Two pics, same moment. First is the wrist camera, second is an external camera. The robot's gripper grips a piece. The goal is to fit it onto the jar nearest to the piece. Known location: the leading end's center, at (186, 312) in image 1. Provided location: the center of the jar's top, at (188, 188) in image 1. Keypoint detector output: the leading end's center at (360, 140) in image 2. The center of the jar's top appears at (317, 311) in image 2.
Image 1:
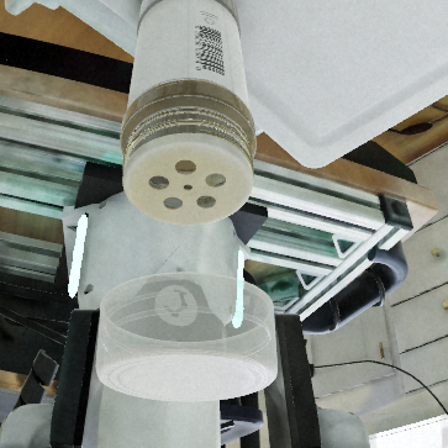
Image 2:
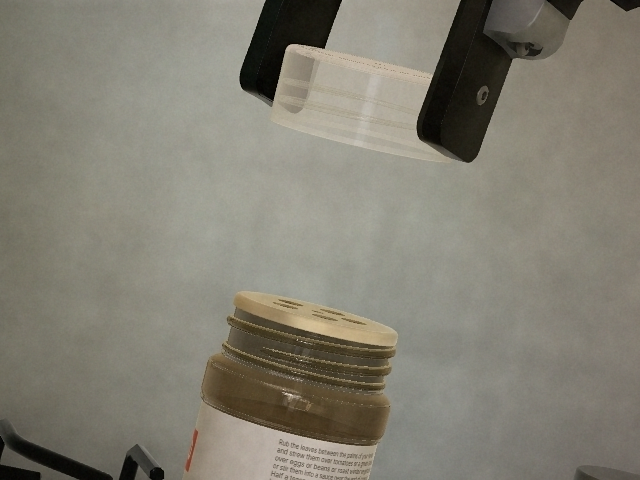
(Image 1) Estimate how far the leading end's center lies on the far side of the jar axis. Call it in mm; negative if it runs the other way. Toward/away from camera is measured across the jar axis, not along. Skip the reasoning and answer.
0
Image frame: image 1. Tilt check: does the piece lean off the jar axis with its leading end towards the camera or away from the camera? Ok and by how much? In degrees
Towards, 3°
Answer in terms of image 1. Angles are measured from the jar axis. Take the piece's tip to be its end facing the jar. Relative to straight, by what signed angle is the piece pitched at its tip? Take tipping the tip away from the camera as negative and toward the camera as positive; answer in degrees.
+3°
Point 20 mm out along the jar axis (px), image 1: (187, 243)
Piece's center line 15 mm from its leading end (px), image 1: (186, 369)
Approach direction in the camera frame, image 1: [0.02, -0.81, 0.59]
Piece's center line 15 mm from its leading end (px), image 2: (375, 77)
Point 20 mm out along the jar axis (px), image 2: (339, 228)
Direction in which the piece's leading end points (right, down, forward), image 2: [-0.23, 0.97, 0.11]
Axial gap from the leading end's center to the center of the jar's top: 41 mm
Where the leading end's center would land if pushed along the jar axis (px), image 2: (316, 311)
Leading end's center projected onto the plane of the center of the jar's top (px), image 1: (187, 188)
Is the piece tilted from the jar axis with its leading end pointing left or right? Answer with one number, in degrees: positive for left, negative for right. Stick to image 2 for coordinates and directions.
-1
